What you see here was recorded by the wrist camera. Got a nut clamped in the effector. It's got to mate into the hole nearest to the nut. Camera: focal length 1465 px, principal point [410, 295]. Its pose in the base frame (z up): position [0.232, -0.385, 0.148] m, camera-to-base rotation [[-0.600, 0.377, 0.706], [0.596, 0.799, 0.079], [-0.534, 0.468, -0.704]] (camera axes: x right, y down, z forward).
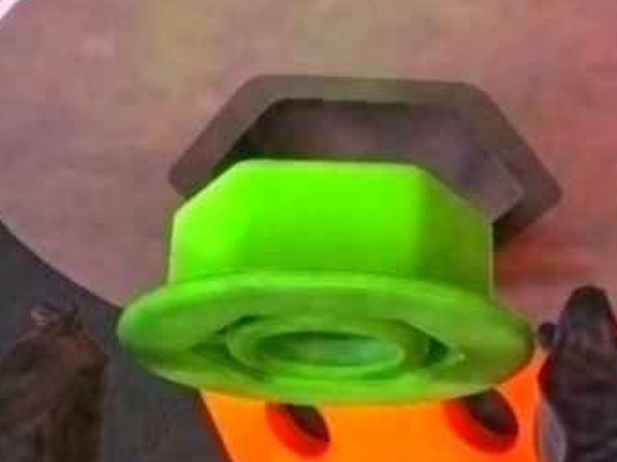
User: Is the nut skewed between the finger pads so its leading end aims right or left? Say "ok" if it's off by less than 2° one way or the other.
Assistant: ok
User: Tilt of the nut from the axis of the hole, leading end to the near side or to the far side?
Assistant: Near side
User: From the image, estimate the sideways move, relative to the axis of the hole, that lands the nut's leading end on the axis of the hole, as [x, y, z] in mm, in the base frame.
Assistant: [0.0, 2.4, -2.0]
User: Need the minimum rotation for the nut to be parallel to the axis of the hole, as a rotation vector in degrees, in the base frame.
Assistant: [7, -6, 5]
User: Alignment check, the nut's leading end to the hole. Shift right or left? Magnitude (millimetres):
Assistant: 2.6 mm right
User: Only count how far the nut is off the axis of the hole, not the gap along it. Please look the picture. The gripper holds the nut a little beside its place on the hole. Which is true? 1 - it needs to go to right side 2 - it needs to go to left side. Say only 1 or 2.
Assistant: 1
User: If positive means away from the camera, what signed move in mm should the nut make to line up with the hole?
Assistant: +1.7 mm
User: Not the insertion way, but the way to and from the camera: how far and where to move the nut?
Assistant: 1.7 mm farther from the camera
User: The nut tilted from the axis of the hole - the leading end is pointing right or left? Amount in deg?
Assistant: 1° left
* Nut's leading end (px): [333, 217]
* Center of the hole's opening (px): [365, 187]
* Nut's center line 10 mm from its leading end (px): [328, 328]
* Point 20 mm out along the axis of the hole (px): [353, 390]
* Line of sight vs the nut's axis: 68°
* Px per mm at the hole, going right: 11.3
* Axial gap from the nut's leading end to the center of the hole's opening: 4.4 mm
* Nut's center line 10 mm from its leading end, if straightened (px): [326, 319]
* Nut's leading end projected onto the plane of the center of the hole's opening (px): [336, 174]
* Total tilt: 11°
